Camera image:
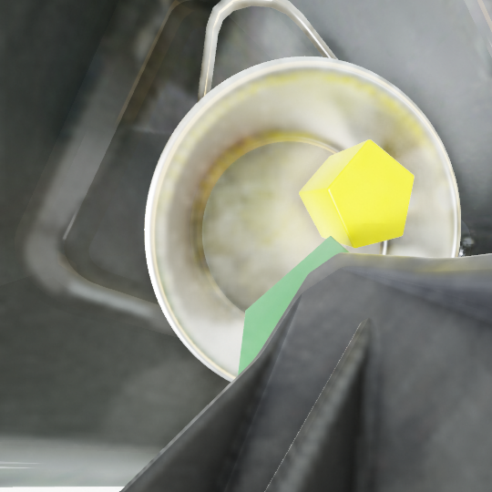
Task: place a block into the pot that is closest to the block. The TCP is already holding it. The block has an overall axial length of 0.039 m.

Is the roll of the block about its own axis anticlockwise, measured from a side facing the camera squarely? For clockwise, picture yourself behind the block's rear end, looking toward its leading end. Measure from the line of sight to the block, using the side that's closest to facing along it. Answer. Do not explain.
yes

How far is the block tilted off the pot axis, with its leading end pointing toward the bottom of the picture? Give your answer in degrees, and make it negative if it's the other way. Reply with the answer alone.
-5

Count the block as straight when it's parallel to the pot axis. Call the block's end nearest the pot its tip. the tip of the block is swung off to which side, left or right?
right

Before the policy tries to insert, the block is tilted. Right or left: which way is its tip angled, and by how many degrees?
Right, 8 degrees

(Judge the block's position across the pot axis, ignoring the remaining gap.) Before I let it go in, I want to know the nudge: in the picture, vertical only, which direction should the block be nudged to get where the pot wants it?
Up

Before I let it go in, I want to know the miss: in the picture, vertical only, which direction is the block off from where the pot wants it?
Down
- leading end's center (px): (312, 298)
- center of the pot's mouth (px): (344, 264)
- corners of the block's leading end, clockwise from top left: (244, 310), (330, 234), (372, 286), (297, 351)
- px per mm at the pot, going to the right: 2.4
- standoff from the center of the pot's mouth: 4.2 mm
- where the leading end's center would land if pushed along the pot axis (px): (309, 294)
